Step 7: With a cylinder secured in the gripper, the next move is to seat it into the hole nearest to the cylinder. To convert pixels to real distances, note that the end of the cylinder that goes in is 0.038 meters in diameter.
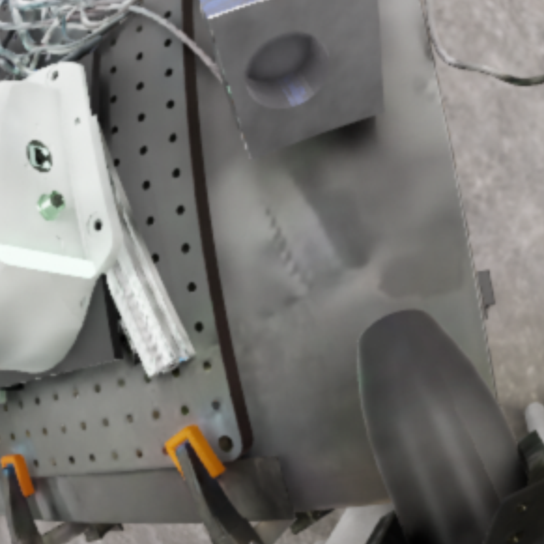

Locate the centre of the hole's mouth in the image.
x=288, y=71
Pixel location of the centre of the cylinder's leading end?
x=393, y=330
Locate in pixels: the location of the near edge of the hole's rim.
x=270, y=39
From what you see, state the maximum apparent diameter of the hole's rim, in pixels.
89 px
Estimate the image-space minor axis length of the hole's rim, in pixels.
71 px
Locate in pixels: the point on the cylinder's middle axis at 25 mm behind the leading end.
x=423, y=400
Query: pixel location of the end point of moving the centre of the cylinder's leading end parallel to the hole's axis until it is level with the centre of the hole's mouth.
x=266, y=92
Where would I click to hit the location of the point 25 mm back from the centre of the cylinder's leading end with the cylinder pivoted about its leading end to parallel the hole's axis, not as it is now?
x=431, y=397
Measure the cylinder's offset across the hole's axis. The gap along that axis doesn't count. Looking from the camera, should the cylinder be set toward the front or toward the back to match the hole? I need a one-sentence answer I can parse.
It should be set toward the front.
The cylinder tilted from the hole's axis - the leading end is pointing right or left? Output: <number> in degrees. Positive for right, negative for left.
5
